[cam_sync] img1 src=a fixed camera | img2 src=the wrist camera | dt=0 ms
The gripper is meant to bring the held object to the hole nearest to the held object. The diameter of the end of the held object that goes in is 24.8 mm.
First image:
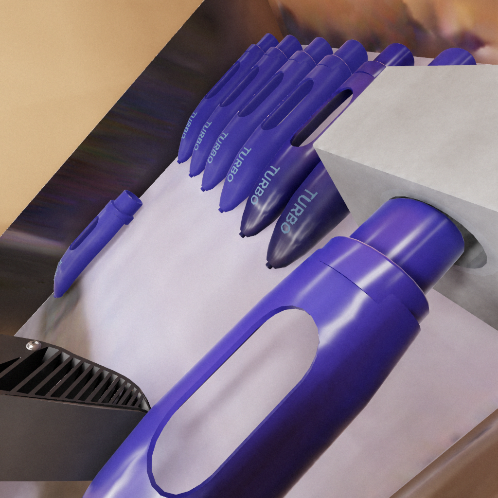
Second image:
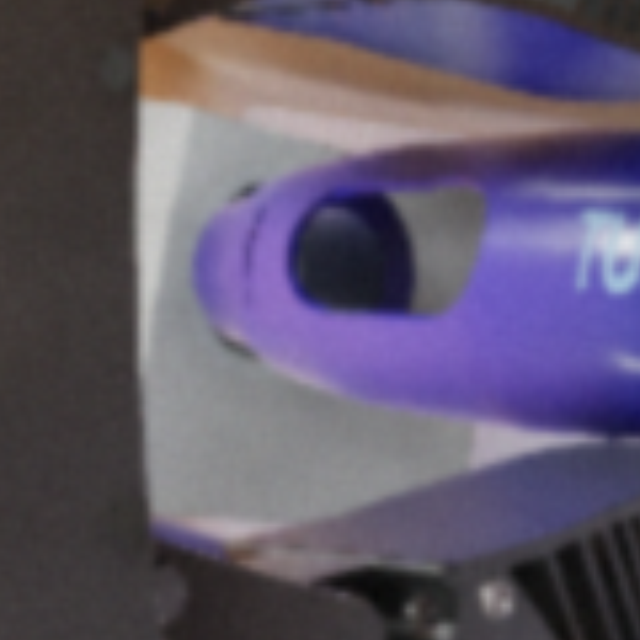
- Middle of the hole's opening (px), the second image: (272, 271)
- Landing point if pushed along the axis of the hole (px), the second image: (245, 269)
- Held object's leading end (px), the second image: (252, 270)
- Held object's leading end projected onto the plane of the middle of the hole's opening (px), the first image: (426, 221)

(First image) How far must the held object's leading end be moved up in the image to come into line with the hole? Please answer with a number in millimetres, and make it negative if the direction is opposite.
-2.9
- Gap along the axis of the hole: 2.2 mm

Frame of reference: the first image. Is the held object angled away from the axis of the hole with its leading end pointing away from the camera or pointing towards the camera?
Away
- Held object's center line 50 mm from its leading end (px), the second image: (404, 277)
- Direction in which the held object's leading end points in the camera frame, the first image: [0.70, -0.71, 0.05]

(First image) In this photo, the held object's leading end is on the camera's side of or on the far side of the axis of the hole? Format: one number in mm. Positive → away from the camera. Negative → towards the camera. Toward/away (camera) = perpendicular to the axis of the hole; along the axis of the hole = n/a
-4.8
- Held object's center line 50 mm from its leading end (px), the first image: (301, 353)
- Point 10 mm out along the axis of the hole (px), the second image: (302, 279)
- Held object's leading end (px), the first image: (420, 227)
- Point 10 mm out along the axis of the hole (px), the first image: (405, 256)
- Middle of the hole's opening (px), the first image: (430, 232)

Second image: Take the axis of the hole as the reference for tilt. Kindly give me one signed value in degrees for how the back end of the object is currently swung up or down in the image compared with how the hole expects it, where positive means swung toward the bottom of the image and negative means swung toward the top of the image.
-5.4°

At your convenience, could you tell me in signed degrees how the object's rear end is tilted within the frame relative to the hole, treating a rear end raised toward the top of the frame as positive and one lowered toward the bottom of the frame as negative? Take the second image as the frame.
+5.4°
